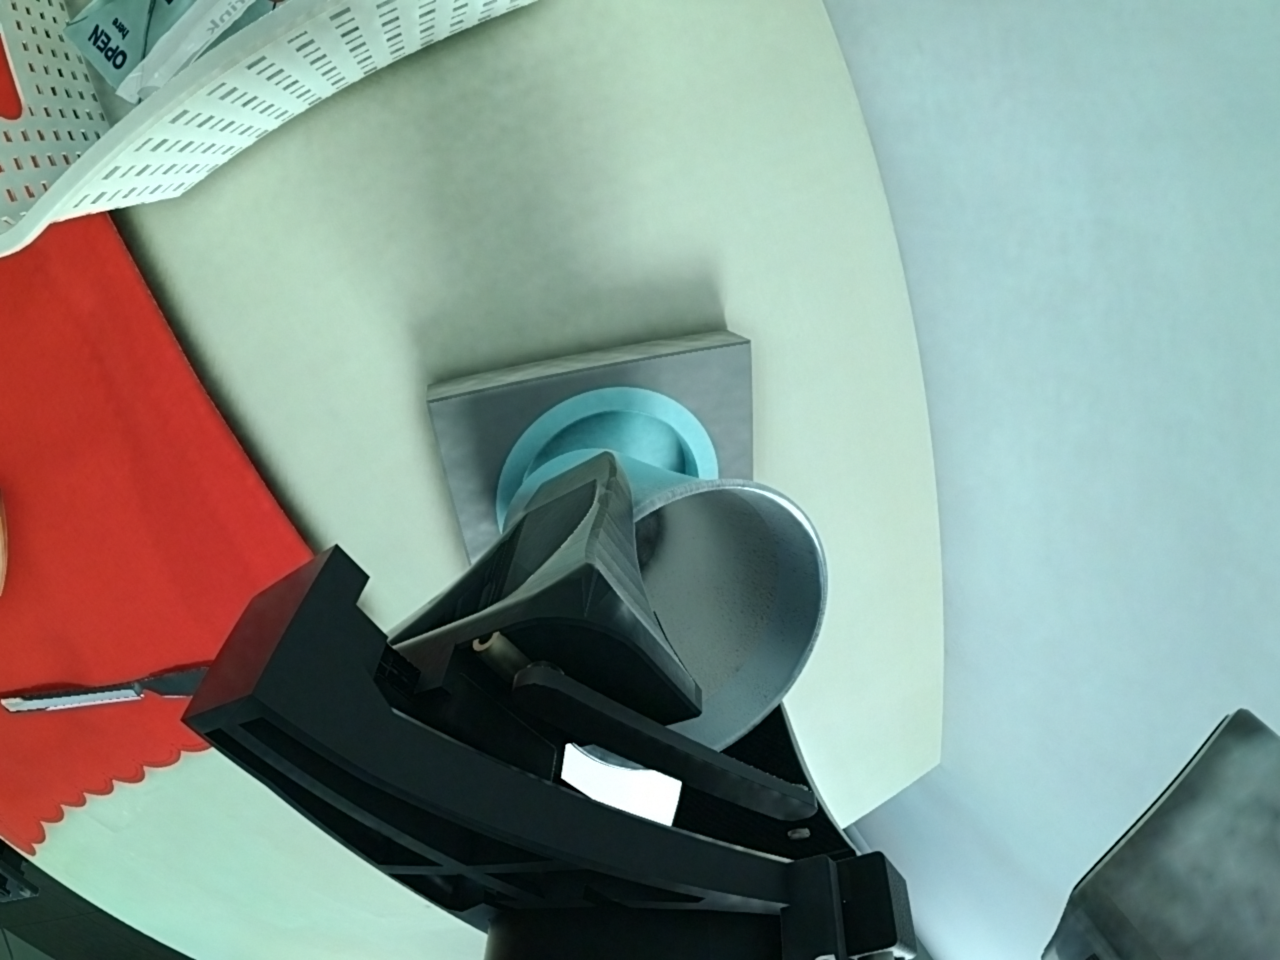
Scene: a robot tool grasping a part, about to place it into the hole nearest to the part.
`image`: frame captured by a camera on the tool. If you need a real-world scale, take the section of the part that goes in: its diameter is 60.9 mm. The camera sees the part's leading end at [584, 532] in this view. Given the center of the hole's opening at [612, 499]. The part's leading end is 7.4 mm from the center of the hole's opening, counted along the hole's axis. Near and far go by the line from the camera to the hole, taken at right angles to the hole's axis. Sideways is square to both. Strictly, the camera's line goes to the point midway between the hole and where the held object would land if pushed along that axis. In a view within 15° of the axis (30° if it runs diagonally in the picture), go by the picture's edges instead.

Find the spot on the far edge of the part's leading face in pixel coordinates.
[619, 592]
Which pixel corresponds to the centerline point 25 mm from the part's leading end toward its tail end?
[612, 559]
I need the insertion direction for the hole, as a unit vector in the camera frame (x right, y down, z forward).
[-0.31, -0.41, 0.86]
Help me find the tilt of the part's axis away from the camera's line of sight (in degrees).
29
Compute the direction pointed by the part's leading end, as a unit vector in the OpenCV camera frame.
[-0.43, -0.25, 0.87]
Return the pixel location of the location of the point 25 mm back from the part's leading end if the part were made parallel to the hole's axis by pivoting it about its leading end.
[602, 572]
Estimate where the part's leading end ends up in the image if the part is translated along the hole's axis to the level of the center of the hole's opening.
[579, 522]
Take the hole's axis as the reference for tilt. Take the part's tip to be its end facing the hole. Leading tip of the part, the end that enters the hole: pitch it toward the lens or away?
Toward the lens
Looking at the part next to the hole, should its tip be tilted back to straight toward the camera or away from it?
Its tip should be tilted back toward the camera.
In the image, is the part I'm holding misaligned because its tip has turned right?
No
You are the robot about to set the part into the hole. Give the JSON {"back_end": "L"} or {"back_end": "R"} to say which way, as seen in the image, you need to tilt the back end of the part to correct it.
{"back_end": "L"}
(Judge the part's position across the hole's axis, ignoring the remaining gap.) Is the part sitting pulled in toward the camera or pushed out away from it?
Pushed out away from the camera, 1.8 mm.
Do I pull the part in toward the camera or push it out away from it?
Pull it in toward the camera, 1.8 mm.
